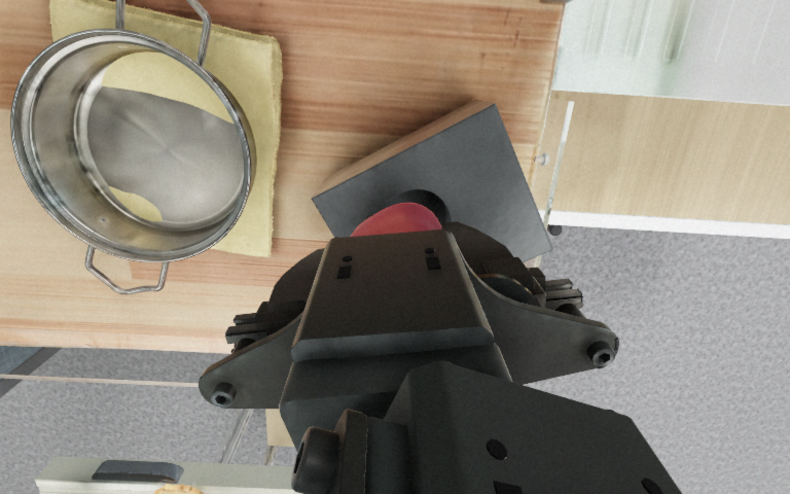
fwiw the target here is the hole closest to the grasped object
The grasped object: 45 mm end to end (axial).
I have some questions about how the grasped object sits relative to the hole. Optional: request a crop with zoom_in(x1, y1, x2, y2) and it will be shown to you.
zoom_in(290, 140, 480, 330)
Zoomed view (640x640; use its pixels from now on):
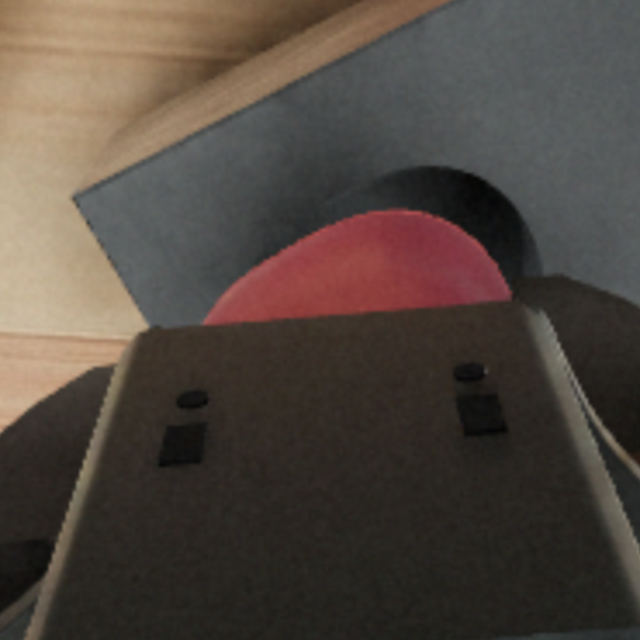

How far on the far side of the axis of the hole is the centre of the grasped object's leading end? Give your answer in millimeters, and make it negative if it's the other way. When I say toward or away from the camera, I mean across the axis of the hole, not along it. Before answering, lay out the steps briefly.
Leading end at (365, 373), hole at (399, 321)
Gap along the axis ≈ 17.6 mm
Pushed straight in, it lands at (363, 324)
Its miss has a component of 0.5 px further from the camera
Scale that way ≈ 6.95 px/mm
Offset = 0.5 / 6.95 = 0.1 mm
Final answer: 0.1
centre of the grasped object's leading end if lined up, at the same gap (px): (405, 369)
